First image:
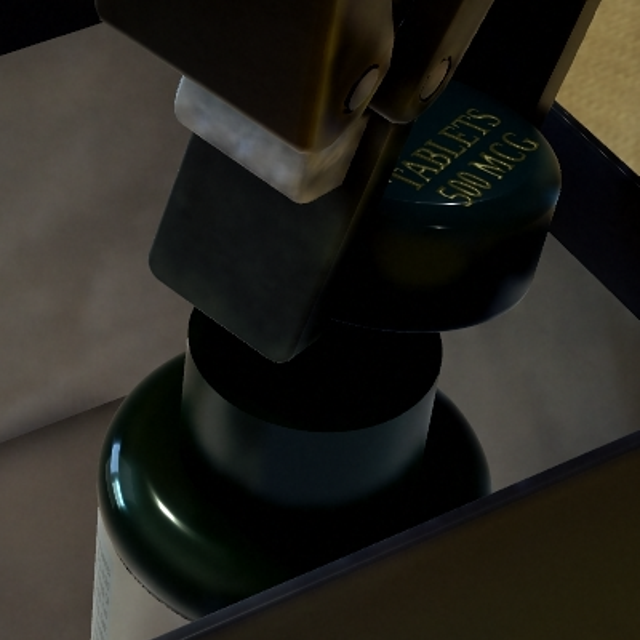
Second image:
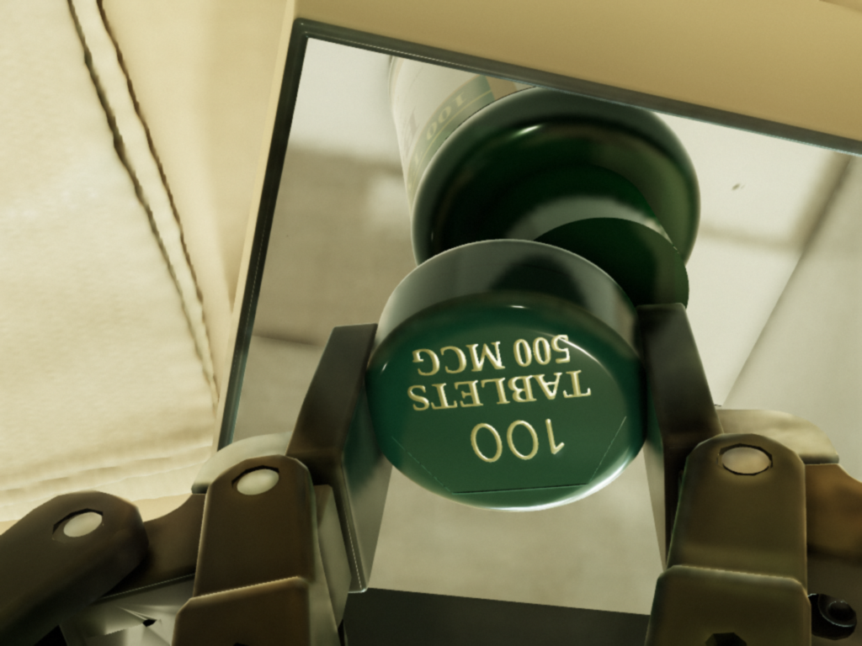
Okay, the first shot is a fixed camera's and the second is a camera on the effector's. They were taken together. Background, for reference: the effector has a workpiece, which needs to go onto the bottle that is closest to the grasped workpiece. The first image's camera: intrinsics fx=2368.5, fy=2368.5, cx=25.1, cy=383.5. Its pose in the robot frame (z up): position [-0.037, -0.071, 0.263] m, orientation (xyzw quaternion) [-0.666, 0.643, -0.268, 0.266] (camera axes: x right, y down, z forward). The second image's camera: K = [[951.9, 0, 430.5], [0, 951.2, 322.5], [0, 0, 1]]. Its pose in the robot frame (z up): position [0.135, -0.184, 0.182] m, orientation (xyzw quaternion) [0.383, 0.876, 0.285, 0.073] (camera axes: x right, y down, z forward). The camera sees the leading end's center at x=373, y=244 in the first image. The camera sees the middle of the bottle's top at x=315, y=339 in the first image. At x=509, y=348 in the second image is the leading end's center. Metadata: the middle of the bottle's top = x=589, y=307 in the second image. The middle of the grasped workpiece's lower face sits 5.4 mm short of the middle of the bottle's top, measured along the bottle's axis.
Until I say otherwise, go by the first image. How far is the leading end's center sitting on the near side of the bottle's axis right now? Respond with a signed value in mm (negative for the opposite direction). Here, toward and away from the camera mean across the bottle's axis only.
-12.4
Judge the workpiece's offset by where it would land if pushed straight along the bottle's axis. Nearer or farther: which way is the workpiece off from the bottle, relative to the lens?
Farther
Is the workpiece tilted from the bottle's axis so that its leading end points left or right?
left
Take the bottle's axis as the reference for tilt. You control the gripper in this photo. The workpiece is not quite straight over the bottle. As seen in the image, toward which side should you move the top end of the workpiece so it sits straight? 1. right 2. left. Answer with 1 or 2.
2
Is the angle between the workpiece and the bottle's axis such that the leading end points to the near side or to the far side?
near side
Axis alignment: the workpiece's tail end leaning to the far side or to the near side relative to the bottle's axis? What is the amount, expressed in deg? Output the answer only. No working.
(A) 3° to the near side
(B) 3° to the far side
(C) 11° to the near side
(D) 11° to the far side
D
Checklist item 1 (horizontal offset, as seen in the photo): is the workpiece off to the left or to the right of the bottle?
Right
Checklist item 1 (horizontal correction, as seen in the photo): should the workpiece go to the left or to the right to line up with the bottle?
Left
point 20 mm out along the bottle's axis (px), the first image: x=332, y=215
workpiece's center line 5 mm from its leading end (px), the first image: x=381, y=209
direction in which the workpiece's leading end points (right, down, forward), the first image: [-0.12, 0.81, 0.58]
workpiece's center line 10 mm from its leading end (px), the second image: x=506, y=393
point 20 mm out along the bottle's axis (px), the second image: x=623, y=387
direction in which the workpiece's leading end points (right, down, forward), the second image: [0.10, -0.60, 0.79]
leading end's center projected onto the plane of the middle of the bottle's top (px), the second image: x=503, y=328
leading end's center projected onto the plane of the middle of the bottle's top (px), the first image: x=367, y=277
